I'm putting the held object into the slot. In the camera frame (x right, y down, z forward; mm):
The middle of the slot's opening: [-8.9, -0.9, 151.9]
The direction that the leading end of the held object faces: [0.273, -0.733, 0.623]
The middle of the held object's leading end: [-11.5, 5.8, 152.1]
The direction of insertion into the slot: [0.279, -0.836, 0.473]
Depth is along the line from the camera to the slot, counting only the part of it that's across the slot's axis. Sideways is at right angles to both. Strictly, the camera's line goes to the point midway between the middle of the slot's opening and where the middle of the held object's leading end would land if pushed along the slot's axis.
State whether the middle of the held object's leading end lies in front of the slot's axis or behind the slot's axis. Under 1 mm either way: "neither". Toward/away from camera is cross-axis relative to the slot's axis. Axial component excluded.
Behind
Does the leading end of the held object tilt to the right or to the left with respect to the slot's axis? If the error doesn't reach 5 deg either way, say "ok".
ok
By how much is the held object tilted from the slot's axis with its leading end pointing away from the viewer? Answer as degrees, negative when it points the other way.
10
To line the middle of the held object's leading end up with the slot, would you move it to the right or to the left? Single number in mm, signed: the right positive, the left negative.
0
